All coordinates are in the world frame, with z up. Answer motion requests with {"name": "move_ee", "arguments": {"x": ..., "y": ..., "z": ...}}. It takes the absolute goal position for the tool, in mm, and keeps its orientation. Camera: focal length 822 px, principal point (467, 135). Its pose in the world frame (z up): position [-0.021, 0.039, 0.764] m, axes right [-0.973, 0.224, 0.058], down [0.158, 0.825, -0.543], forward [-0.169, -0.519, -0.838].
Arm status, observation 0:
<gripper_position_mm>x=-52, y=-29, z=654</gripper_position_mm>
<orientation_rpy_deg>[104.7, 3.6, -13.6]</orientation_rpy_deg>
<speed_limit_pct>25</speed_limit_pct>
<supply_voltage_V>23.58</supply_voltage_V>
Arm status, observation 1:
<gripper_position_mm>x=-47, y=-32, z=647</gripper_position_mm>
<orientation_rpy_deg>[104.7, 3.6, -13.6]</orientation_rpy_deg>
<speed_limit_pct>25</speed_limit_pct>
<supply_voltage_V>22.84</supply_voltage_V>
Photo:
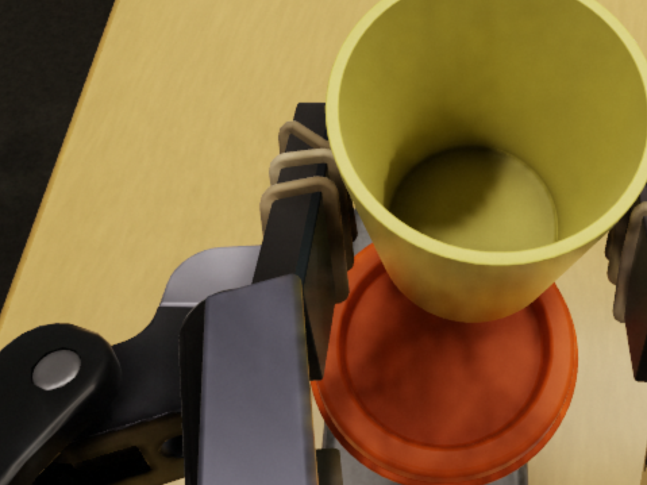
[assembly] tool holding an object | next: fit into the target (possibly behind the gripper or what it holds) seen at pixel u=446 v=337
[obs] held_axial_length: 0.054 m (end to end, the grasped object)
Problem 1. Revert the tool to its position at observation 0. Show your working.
Now at x=-47, y=-32, z=647
Move by x=-5, y=3, z=7
x: -47 - 5 = -52
y: -32 + 3 = -29
z: 647 + 7 = 654
Answer: {"name": "move_ee", "arguments": {"x": -52, "y": -29, "z": 654}}
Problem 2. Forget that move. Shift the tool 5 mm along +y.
{"name": "move_ee", "arguments": {"x": -47, "y": -27, "z": 647}}
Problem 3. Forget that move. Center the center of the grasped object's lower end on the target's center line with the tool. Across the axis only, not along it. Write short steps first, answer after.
Now at x=-47, y=-32, z=647
Move by x=8, y=17, z=0
x: -47 + 8 = -39
y: -32 + 17 = -15
z: 647 + 0 = 647
Answer: {"name": "move_ee", "arguments": {"x": -39, "y": -15, "z": 647}}
